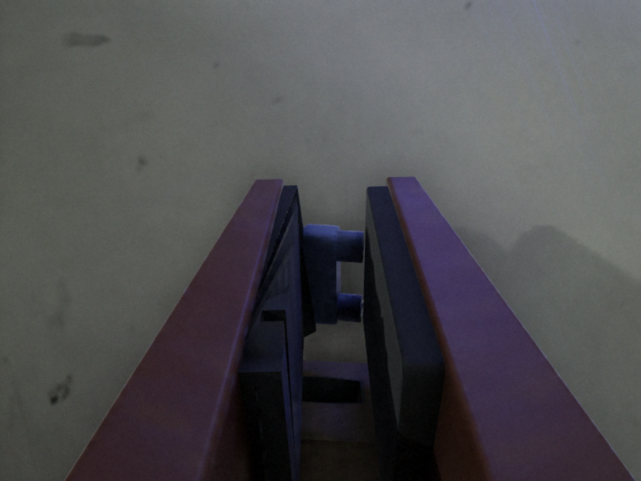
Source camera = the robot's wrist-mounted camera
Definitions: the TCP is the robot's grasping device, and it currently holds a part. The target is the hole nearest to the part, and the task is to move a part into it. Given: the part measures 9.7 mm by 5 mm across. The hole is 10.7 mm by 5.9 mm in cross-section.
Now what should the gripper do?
Tilt the part's rear end 5 degrees right and 12 degrees away from the camera, pivoting on its leading end. Roll it 10 degrees counterclockwise, as seen from its rear end. Shift the part 0.7 mm right and 7.6 mm towards the camera. Then slide it straight in.
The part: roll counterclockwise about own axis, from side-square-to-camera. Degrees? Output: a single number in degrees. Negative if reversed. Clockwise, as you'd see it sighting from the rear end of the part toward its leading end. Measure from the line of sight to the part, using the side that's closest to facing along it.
-9
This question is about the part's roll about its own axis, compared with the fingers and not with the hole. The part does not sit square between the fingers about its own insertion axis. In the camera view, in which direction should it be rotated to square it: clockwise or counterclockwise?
Counterclockwise
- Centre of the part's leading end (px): (333, 318)
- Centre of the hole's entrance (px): (329, 389)
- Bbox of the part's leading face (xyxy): [305, 307, 362, 328]
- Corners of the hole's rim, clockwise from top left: (298, 376), (359, 379), (363, 404), (297, 401)
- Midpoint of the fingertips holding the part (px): (335, 258)
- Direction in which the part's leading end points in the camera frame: [0.03, 0.84, 0.54]
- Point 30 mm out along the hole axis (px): (348, 220)
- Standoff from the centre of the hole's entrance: 9.0 mm
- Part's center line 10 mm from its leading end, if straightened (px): (339, 267)
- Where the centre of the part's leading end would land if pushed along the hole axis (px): (329, 361)
